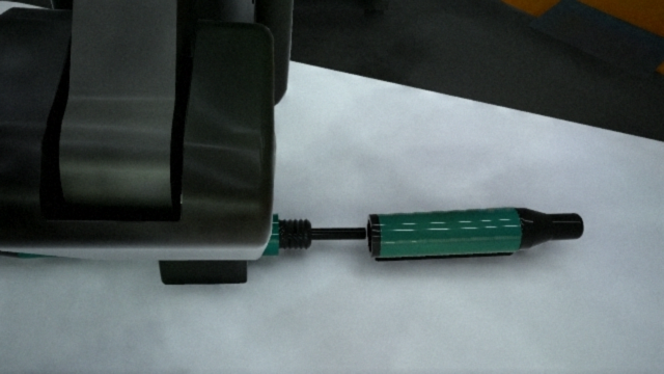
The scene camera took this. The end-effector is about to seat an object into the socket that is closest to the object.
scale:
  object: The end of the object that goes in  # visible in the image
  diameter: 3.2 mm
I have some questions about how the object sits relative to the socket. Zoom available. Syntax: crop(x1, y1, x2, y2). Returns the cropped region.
crop(280, 200, 450, 370)
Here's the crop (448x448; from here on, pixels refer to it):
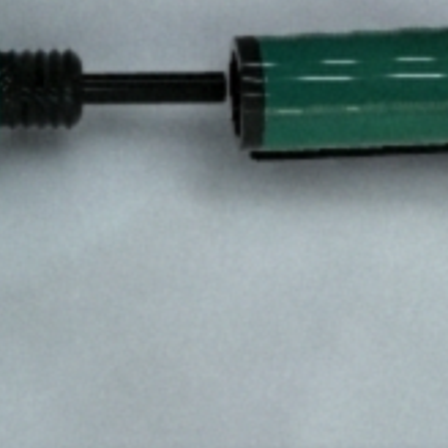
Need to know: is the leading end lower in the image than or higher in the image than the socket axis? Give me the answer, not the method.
higher
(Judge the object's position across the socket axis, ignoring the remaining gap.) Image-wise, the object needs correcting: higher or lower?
Lower
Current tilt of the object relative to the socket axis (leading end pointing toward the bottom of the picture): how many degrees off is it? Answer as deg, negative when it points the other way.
2
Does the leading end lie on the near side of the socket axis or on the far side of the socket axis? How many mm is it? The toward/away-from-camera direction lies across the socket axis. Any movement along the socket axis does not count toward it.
Unclear from this view: somewhere between 2.0 mm to the far side and 13.0 mm to the far side. I'd look again from closer, or from another side.
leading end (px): (224, 87)
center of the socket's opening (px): (235, 94)
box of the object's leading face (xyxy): [221, 71, 226, 103]
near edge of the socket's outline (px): (241, 94)
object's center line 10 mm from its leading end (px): (125, 88)
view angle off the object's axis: 81°
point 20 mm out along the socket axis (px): (32, 104)
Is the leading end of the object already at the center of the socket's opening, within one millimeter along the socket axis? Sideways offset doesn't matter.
yes
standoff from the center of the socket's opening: 0.6 mm
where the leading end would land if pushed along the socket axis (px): (230, 87)
